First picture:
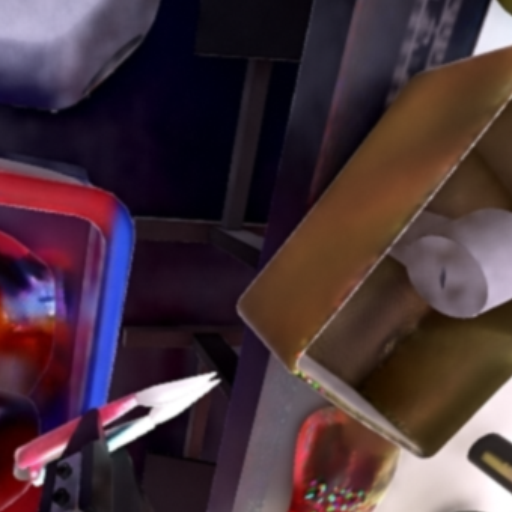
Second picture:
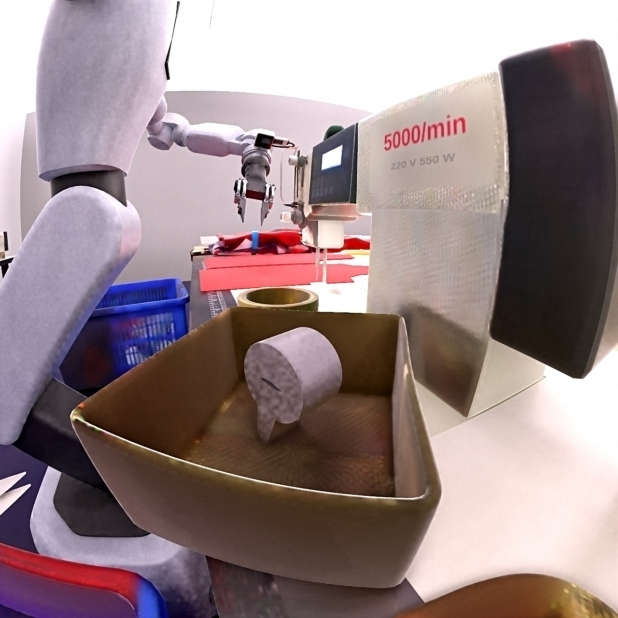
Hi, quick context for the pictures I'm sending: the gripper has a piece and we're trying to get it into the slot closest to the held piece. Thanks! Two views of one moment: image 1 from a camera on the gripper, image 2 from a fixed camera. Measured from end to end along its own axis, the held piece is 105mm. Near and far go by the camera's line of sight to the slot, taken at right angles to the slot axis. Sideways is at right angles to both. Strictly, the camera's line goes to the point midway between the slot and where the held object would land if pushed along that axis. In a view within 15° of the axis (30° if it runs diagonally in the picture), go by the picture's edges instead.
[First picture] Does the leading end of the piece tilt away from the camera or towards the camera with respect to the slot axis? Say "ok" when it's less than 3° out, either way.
Towards
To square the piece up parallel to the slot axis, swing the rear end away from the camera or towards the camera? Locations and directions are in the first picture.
Towards
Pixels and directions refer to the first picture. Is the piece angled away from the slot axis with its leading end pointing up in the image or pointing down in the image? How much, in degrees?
0°
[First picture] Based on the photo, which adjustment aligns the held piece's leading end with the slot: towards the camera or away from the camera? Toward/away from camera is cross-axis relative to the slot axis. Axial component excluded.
Away
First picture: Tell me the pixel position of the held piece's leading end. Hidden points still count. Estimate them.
(218, 376)
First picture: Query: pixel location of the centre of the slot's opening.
(442, 277)
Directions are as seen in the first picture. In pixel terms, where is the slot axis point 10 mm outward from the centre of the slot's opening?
(422, 286)
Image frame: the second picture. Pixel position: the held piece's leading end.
(28, 478)
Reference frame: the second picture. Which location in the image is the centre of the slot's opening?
(270, 384)
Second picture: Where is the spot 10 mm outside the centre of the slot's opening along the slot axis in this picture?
(253, 392)
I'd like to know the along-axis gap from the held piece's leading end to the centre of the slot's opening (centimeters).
10.91 cm
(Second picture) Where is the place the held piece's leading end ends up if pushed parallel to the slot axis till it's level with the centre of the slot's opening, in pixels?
(265, 381)
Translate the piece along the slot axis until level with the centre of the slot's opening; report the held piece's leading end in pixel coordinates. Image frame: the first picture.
(443, 270)
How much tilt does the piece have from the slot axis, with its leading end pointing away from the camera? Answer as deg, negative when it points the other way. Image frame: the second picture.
+1
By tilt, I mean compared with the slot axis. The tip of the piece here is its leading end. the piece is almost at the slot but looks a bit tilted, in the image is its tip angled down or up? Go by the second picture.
its tip is angled up.
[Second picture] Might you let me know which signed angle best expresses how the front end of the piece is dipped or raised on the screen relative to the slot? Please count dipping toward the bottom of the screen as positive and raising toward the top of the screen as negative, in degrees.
-10°
